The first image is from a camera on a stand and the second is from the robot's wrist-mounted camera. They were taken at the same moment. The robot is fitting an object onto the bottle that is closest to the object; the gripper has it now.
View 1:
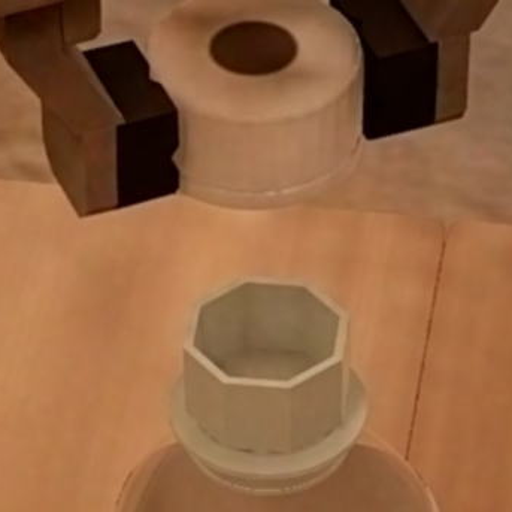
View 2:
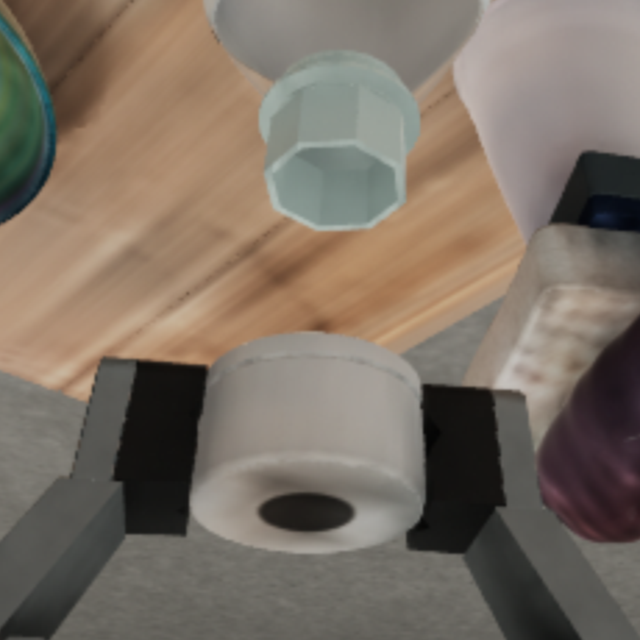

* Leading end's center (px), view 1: (253, 142)
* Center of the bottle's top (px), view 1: (266, 330)
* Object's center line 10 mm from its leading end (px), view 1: (253, 88)
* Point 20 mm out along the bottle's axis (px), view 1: (264, 232)
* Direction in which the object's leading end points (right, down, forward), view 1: [0.02, 0.74, 0.67]
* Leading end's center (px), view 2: (313, 388)
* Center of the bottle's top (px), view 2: (335, 187)
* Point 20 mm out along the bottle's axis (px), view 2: (330, 283)
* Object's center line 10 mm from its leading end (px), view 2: (309, 456)
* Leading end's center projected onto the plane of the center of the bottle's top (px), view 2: (327, 187)
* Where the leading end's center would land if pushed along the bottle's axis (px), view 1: (257, 333)
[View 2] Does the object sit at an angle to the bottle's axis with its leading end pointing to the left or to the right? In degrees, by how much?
1° left
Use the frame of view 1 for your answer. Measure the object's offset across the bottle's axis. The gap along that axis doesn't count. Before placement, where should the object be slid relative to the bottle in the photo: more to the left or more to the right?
It should be slid more to the right.
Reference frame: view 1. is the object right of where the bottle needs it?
no
